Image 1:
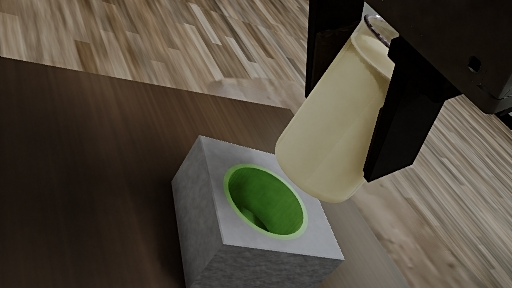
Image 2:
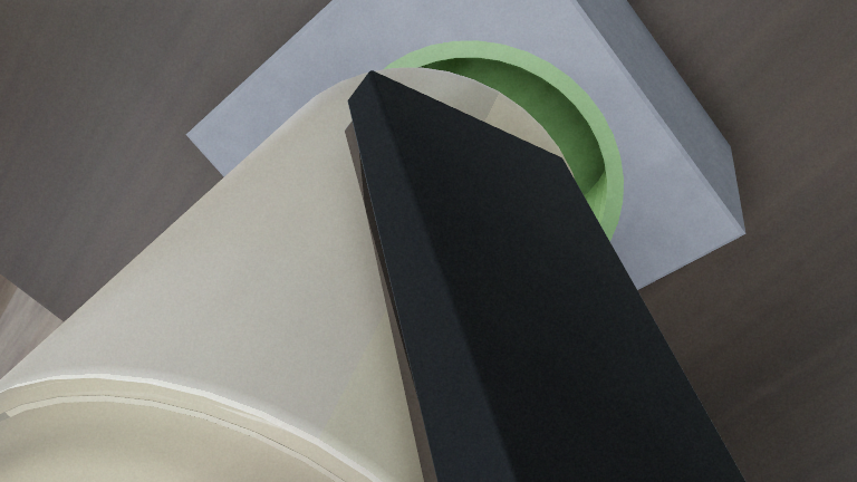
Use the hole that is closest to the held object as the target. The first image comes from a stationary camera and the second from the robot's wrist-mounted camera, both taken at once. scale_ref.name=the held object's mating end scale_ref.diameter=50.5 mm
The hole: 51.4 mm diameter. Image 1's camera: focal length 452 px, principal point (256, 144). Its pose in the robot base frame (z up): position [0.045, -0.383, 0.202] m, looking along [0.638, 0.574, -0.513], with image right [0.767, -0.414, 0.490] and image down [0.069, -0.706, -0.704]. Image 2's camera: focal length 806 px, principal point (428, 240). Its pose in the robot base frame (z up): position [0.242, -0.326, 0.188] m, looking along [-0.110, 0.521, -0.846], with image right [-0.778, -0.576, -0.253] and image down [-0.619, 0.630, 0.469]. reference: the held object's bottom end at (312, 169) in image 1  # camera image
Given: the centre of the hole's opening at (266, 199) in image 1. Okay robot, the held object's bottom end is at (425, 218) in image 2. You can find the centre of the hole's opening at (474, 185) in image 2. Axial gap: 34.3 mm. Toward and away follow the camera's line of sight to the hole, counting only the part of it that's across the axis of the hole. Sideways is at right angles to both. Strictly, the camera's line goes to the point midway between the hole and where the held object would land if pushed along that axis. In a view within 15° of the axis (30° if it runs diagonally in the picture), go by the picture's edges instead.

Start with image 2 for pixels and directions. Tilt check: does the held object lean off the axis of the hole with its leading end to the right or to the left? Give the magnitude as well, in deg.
Left, 0.8°

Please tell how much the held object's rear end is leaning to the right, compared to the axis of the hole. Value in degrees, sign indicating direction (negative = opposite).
0.8

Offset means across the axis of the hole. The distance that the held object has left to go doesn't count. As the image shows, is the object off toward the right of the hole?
No

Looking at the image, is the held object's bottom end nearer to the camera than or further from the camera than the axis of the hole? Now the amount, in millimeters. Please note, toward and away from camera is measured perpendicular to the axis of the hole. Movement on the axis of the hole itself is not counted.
Nearer, 8.4 mm

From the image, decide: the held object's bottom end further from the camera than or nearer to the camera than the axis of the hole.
Nearer

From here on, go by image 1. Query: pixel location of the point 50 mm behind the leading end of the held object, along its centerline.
(366, 101)

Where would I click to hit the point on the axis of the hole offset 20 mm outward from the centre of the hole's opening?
(284, 176)

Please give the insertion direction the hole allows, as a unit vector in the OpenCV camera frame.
[-0.49, 0.70, 0.51]

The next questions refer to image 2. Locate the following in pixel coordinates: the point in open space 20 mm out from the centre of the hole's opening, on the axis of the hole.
(451, 231)

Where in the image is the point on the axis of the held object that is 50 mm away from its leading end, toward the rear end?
(307, 435)

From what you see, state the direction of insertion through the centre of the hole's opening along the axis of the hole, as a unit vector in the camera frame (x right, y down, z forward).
[0.25, -0.47, 0.85]

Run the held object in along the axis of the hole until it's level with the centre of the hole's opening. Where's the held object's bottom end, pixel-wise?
(470, 139)

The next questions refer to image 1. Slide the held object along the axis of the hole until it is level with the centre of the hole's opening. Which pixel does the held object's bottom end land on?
(280, 208)
